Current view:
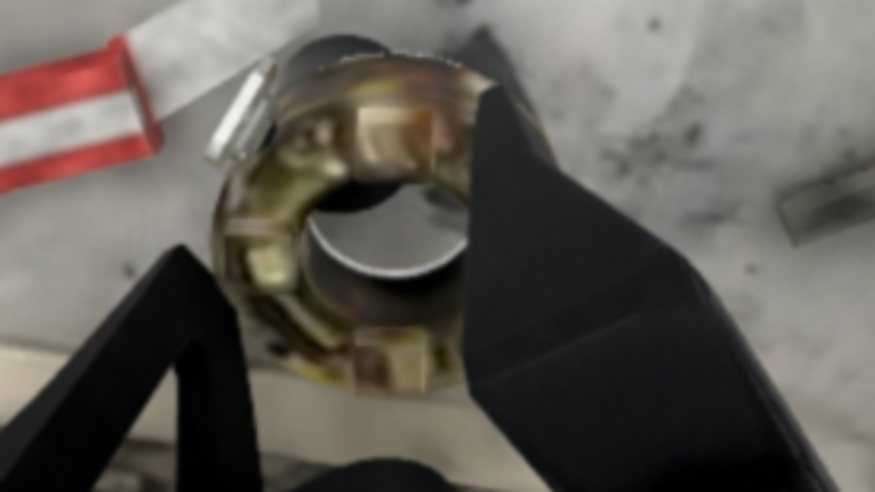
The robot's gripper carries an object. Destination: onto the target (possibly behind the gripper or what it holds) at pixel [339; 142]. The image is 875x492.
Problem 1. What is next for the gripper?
Tilt the object's tail end 6.4° to the near side, pivoting on its leading end. Move the object 9.7 mm left and 6.1 mm to the near side. Then slide it straight on.
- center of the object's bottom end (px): (394, 198)
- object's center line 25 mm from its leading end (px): (390, 294)
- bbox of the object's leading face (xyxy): [232, 52, 555, 329]
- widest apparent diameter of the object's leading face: 323 px
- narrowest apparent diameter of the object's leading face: 275 px
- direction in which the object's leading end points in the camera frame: [-0.02, -0.39, 0.92]
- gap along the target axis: 6.4 mm
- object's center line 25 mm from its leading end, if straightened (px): (390, 277)
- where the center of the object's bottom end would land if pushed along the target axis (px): (394, 181)
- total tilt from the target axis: 6.4°
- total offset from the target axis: 11.5 mm
